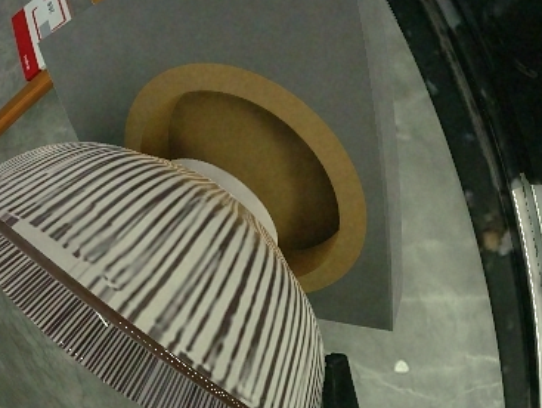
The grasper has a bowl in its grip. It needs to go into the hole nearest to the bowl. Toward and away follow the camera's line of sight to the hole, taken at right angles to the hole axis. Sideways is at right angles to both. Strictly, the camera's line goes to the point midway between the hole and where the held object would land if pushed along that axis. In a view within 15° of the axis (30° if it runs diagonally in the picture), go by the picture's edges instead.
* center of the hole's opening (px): x=228, y=199
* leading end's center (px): x=211, y=219
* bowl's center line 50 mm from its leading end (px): x=123, y=339
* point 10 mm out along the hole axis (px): x=212, y=218
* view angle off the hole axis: 50°
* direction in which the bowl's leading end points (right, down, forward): [0.37, -0.66, 0.66]
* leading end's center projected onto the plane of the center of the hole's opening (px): x=219, y=210
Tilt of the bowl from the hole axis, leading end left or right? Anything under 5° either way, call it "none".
none
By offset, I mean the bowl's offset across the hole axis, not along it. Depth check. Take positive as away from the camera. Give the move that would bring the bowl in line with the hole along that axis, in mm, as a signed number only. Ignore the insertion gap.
-7.6
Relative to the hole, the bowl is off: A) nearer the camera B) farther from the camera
B
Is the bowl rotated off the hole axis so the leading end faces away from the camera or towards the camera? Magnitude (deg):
towards, 1°
